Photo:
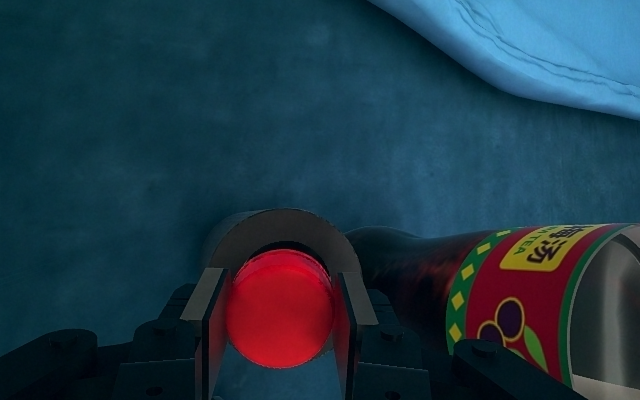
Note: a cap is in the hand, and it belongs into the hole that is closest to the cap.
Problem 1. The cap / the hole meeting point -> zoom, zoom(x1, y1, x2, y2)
zoom(190, 210, 350, 370)
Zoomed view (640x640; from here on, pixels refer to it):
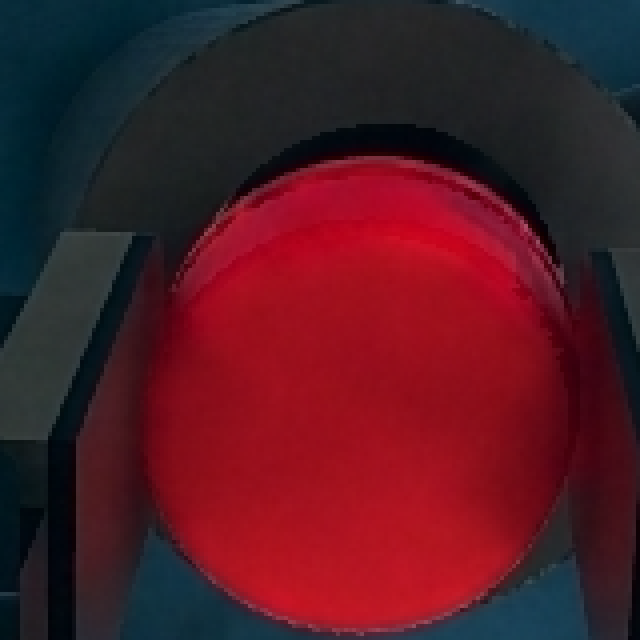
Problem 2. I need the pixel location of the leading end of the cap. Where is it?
(369, 355)
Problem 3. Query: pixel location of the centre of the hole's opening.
(378, 308)
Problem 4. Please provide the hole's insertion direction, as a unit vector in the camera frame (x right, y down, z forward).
[-0.04, 0.01, 1.00]
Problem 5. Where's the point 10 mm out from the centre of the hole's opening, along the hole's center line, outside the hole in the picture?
(375, 327)
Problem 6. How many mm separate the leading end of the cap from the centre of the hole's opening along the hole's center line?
Unclear from nearly end-on: about 13 to 33 mm. A look from the side would help.
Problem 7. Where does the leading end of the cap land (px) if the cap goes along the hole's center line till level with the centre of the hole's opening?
(377, 311)
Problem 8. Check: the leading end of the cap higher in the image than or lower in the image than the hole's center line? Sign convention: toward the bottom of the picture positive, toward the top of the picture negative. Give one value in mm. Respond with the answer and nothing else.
0.2
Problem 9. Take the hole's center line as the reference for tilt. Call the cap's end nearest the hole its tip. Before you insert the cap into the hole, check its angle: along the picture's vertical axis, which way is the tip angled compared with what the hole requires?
Up
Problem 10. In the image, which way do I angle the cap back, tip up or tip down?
Tip down
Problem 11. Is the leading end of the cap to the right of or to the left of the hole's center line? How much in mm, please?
Left, 0.1 mm
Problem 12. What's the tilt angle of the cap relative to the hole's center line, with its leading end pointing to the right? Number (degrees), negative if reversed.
-1
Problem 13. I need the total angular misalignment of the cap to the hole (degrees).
10°
